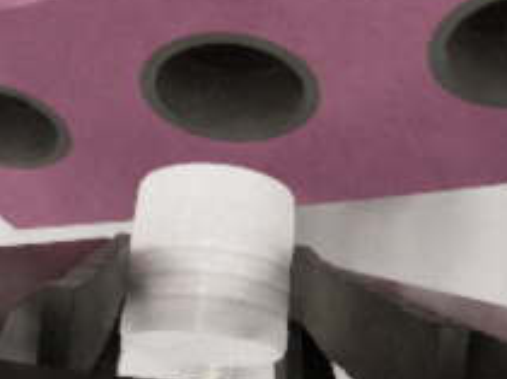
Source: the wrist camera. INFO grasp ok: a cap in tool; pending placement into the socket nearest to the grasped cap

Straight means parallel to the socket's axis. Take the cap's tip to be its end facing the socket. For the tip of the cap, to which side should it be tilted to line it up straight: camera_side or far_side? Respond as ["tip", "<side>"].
["tip", "far_side"]

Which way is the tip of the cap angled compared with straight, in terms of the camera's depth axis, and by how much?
Toward the camera, 6°

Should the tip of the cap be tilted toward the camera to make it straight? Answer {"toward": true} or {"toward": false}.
{"toward": false}
